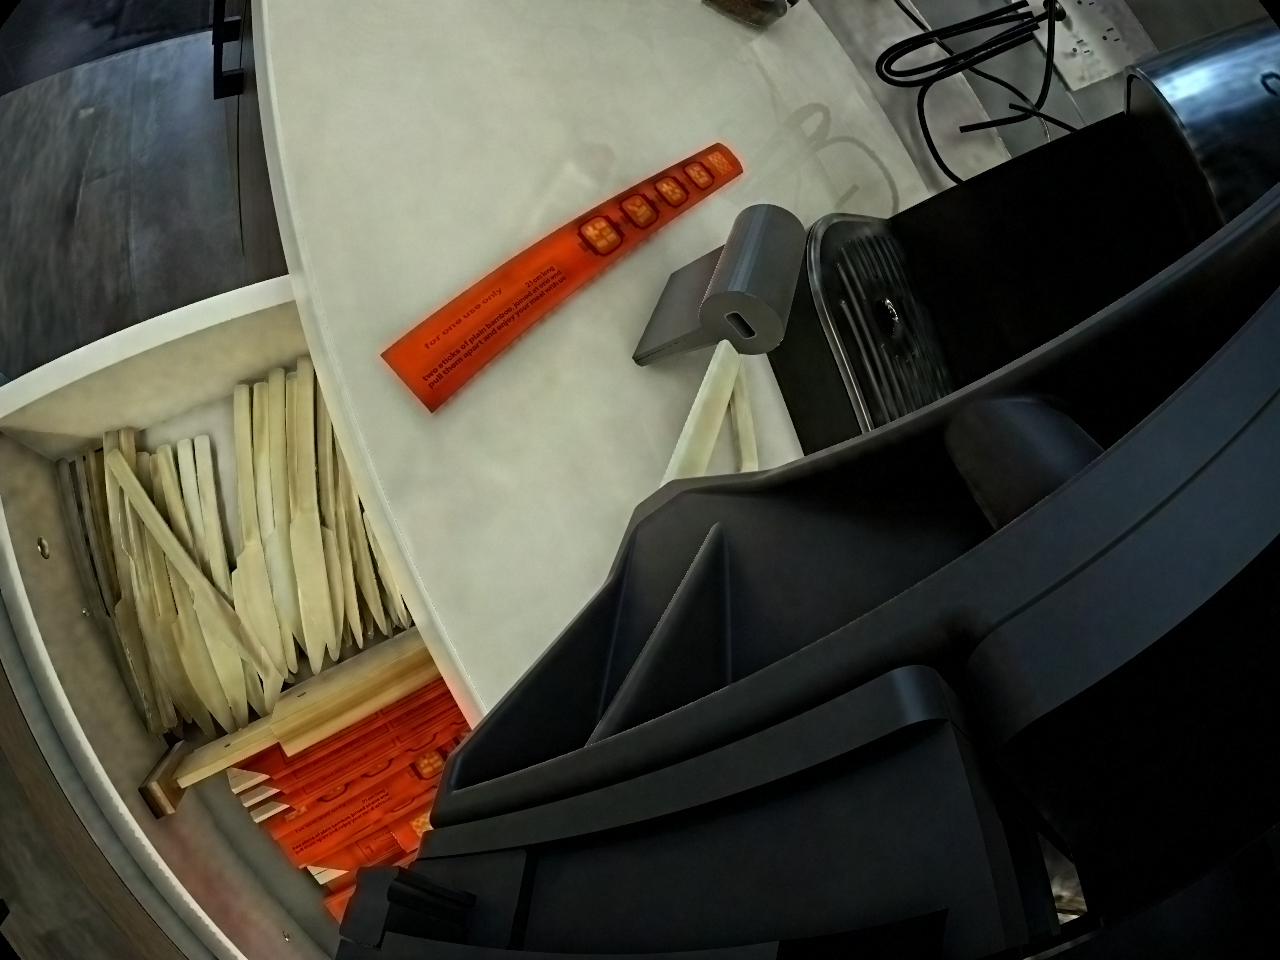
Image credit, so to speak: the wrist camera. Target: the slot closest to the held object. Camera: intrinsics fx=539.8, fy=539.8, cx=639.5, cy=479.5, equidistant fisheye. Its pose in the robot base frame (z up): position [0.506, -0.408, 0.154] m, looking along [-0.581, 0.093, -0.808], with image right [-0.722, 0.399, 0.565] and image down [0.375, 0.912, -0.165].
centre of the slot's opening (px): [740, 325]
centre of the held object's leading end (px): [731, 349]
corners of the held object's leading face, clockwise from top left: [718, 340], [727, 335], [743, 357], [734, 362]
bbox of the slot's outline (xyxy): [724, 311, 757, 339]
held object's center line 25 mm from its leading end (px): [713, 397]
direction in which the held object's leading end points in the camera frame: [0.32, -0.71, 0.63]
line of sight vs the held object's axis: 34 degrees
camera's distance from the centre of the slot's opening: 17.1 cm
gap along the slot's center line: 8 mm
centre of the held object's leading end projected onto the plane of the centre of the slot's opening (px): [737, 331]

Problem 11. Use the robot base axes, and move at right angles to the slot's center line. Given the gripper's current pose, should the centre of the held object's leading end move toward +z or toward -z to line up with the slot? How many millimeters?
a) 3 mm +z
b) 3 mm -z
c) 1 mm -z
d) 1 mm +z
a

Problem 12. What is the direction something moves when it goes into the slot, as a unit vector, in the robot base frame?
[-0.79, -0.61, 0.00]

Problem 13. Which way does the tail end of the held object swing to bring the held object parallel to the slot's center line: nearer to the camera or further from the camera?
further

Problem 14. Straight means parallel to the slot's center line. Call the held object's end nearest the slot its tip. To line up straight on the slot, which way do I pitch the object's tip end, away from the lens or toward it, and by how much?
Toward the lens, 15°

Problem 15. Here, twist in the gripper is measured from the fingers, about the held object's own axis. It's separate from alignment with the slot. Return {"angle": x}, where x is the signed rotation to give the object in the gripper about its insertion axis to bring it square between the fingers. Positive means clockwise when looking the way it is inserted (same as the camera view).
{"angle": -6}

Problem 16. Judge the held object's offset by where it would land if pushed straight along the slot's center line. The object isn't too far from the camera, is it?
Yes, it is.

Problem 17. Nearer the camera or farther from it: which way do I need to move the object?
Nearer the camera.

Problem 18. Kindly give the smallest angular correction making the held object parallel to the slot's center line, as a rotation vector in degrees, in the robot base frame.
[-8, 10, 9]

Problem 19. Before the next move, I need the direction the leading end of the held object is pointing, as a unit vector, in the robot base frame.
[-0.86, -0.46, -0.21]
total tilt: 15 degrees
